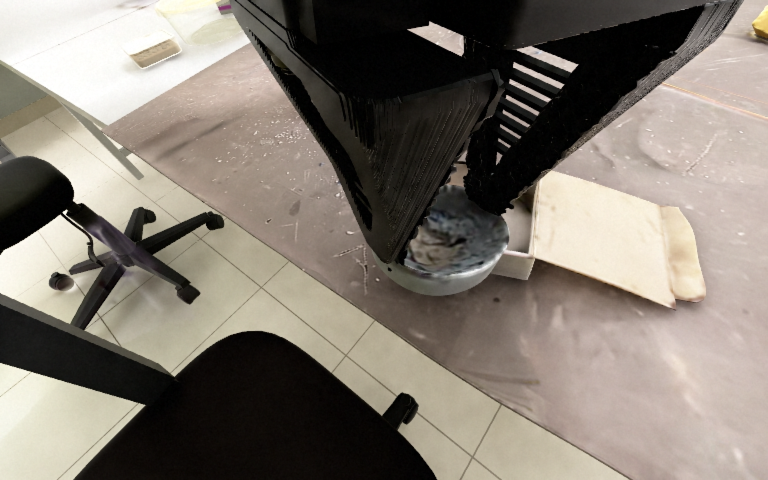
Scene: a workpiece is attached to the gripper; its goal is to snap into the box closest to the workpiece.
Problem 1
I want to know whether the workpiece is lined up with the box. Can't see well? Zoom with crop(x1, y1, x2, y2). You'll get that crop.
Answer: crop(210, 30, 650, 470)
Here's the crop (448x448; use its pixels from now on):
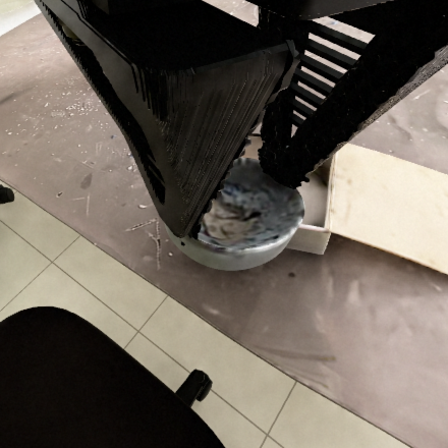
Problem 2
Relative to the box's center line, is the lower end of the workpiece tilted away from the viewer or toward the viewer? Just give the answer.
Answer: Toward
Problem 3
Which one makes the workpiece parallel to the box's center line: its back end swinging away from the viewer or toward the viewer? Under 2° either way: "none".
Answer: Toward
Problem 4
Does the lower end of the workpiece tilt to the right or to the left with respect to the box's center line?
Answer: Left
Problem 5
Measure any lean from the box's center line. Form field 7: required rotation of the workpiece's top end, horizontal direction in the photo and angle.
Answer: Left, 8°
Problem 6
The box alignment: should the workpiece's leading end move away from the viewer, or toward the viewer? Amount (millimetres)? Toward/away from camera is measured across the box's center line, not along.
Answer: Away, 31 mm
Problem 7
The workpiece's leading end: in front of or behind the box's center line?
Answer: In front
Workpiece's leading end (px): (227, 222)
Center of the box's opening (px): (271, 173)
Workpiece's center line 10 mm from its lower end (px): (230, 204)
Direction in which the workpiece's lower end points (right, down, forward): [0.00, 0.69, 0.73]
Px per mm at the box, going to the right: 2.3
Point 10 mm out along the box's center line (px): (273, 157)
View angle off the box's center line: 44°
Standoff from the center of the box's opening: 5 mm
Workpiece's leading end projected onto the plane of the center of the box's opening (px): (227, 229)
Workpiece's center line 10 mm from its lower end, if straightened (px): (225, 206)
